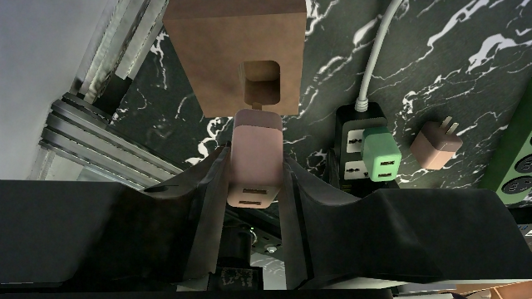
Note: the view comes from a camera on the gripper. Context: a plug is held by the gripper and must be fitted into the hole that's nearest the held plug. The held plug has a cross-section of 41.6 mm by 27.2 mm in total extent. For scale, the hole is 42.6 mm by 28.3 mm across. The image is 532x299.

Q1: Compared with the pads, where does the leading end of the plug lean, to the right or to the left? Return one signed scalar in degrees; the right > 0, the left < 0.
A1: 1
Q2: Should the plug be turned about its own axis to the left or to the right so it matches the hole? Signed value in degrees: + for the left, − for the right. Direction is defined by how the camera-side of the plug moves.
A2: 15
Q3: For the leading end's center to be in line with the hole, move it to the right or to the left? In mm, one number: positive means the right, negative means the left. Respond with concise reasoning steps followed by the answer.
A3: Leading end at [255, 109], hole at [260, 85]
Gap along the axis ≈ 22.5 mm
Pushed straight in, it lands at [256, 85]
Its miss has a component of 4.0 px to the left
Scale that way ≈ 1.4 px/mm
Offset = 4.0 / 1.4 = 2.9 mm
Answer: 2.9
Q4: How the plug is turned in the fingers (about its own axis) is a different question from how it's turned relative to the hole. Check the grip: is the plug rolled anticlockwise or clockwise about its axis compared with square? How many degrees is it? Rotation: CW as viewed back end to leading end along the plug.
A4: 9 degrees clockwise
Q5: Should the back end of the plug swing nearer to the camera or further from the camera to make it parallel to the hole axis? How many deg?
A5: 1 degree further
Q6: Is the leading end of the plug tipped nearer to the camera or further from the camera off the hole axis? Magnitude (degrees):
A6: 1 degree further
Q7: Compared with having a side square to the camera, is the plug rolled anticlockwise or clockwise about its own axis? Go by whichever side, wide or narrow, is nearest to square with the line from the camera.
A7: clockwise
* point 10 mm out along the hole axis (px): [260, 95]
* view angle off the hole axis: 45 degrees
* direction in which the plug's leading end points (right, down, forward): [0.00, -0.86, 0.52]
